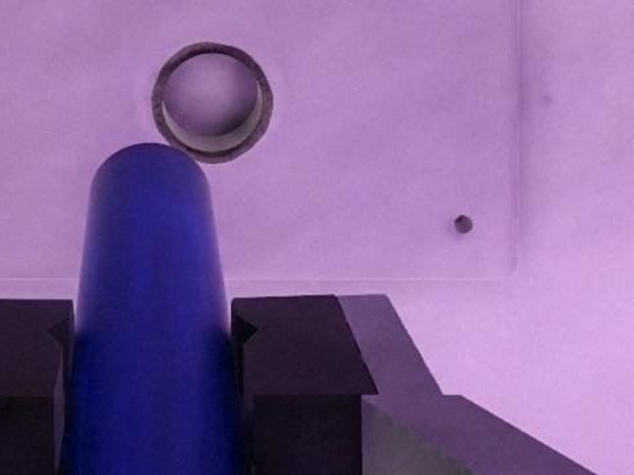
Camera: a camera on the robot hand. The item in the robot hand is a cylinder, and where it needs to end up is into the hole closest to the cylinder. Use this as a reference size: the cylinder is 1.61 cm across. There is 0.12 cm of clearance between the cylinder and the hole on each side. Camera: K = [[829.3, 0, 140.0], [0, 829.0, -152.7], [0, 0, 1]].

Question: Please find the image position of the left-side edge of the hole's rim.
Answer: [161, 108]
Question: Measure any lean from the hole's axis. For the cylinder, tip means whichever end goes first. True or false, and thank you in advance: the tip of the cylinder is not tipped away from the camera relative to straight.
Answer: True
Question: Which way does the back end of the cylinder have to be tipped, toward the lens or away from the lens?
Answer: Toward the lens
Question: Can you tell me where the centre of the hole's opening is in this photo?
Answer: [212, 103]
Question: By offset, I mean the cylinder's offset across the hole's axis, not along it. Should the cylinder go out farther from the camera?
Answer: Yes
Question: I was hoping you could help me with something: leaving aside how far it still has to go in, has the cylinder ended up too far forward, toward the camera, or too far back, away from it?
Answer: forward
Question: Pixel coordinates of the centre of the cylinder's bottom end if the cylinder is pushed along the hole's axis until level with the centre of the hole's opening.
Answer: [151, 89]
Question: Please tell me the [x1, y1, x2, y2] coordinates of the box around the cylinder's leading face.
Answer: [89, 140, 211, 253]
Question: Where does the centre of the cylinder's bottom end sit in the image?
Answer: [150, 198]
